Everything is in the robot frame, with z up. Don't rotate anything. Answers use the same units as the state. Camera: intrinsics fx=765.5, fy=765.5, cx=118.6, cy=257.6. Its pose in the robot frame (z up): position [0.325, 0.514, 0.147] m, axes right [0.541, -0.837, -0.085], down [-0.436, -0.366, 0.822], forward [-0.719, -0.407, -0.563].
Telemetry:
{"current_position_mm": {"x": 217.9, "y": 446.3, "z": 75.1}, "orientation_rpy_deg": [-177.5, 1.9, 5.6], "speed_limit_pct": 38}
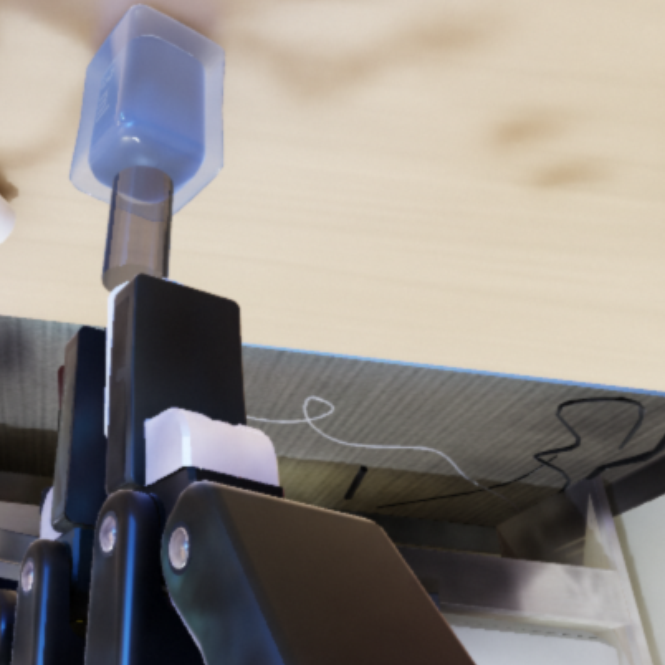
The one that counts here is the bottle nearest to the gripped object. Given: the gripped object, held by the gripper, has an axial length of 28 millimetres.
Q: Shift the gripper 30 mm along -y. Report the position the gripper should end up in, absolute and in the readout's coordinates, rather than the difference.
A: {"x": 217.9, "y": 416.3, "z": 75.1}
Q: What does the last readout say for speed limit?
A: 38%
